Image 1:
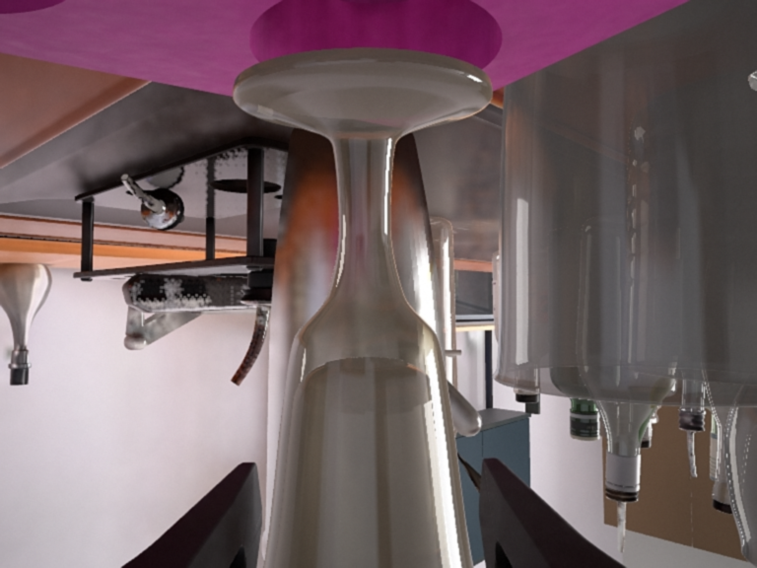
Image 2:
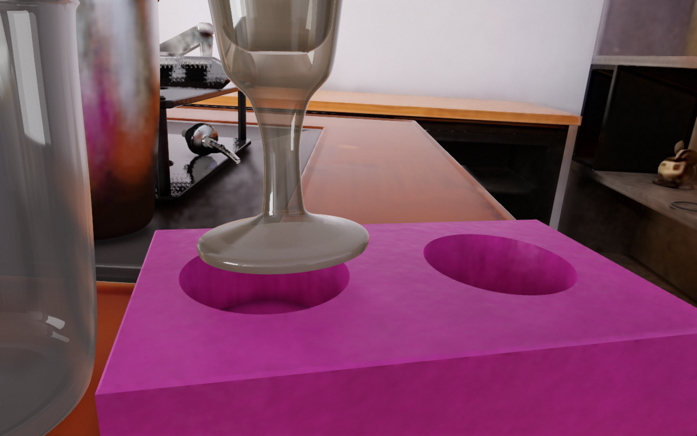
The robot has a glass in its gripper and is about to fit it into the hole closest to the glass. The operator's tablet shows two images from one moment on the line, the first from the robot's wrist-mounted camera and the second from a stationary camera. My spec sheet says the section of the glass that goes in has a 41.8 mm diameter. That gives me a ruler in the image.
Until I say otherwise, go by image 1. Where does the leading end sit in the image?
(363,90)
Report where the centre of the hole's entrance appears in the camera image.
(375,51)
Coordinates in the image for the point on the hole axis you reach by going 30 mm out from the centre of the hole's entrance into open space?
(376,223)
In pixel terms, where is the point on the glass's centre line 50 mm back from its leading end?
(367,391)
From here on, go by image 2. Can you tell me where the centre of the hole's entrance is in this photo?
(266,271)
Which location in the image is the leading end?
(284,243)
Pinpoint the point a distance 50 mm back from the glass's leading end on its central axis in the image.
(273,28)
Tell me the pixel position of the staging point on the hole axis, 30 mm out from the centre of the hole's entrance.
(267,156)
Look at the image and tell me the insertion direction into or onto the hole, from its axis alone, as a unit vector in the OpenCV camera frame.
[-0.06, 0.95, 0.32]
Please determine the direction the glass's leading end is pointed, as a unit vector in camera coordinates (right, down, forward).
[0.02, 0.97, 0.26]
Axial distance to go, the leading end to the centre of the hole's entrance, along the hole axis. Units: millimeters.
8.7 mm
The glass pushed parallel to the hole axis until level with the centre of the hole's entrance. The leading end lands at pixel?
(284,275)
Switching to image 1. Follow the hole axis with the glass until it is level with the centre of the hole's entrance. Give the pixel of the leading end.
(362,38)
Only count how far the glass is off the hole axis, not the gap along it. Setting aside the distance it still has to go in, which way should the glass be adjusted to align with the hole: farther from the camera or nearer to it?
Farther
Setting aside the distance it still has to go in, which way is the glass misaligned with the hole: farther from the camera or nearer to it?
Nearer
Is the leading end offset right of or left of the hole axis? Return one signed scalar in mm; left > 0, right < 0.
2.1
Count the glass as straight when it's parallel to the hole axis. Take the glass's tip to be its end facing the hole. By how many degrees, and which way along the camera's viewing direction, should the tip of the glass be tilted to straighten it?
6° away from the camera
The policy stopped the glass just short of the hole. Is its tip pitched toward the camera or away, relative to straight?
Its tip is pitched toward the camera.
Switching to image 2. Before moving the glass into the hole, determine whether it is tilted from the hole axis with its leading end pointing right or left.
Right
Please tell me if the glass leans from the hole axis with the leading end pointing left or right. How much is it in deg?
Right, 4°
